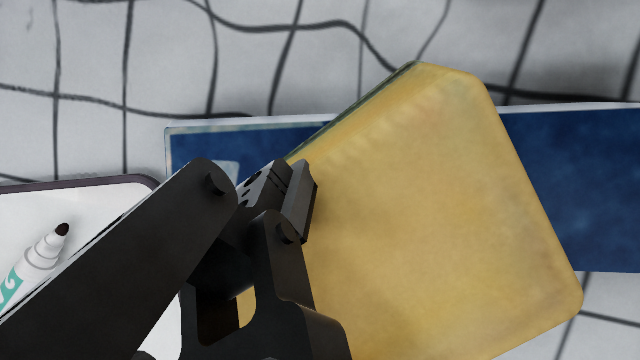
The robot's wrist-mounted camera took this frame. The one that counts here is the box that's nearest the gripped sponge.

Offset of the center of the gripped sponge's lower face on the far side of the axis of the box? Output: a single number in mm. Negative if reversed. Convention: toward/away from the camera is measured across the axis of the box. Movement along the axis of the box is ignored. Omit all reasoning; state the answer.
15.5

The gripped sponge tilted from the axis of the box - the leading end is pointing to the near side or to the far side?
near side

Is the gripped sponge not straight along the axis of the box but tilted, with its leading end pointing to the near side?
yes

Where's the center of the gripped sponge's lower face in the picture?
(353, 233)

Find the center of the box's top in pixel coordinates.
(402, 193)

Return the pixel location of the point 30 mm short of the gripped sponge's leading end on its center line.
(339, 277)

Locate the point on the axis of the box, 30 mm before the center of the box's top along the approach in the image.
(401, 219)

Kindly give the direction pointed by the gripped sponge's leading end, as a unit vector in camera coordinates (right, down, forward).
[0.20, -0.32, 0.93]

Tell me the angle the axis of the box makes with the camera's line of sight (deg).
15°

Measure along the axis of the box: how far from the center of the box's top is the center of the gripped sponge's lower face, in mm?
Hard to tell from nearly end-on: roughly 0 to 15 mm. A look from the side would settle it.

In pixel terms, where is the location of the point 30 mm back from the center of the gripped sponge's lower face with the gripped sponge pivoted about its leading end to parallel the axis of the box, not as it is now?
(341, 267)

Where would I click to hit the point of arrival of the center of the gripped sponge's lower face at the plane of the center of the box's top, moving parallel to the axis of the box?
(356, 225)

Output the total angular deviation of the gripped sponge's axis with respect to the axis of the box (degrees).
6°
